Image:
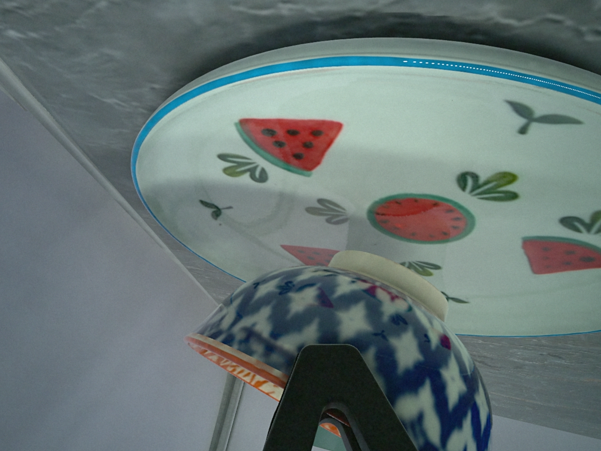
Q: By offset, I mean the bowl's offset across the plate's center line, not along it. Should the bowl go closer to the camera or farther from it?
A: Closer
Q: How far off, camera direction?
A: 8.7 mm too far from the camera.
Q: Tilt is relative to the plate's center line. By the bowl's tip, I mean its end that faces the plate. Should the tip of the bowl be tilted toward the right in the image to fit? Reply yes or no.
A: no
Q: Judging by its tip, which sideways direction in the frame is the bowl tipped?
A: Right
